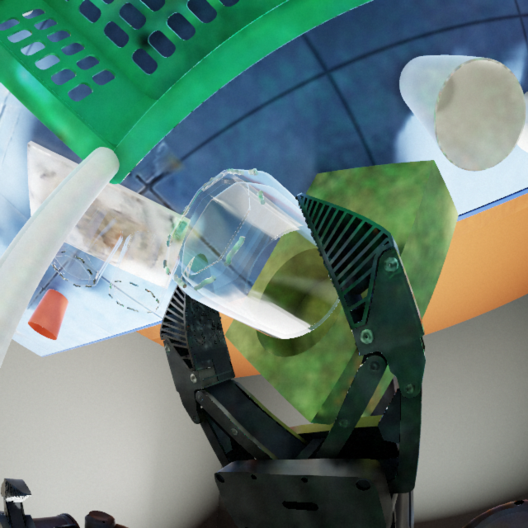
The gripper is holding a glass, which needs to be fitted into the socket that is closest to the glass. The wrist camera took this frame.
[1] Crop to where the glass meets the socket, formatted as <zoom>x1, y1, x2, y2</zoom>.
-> <zoom>60, 130, 360, 430</zoom>
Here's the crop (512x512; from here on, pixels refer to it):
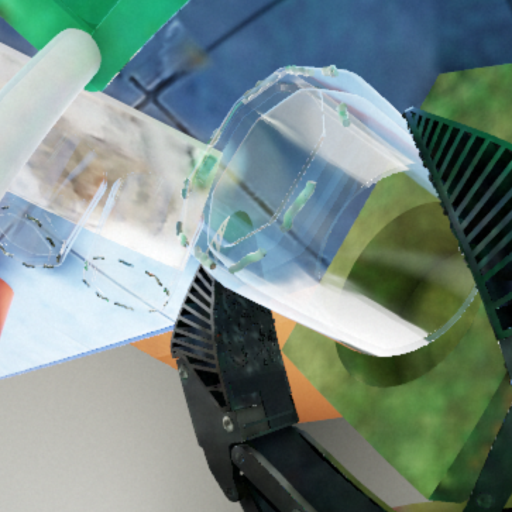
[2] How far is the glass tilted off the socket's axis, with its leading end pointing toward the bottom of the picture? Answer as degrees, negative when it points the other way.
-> 0
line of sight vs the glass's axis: 40°
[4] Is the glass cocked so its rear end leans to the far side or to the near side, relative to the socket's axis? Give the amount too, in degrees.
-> near side, 14°
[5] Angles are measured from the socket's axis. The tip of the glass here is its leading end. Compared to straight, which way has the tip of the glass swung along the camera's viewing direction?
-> Away from the camera
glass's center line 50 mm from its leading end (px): (299, 189)
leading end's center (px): (393, 253)
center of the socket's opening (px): (402, 288)
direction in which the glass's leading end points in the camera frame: [0.60, 0.40, 0.69]
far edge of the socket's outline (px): (357, 257)
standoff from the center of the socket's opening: 12.2 mm
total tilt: 14°
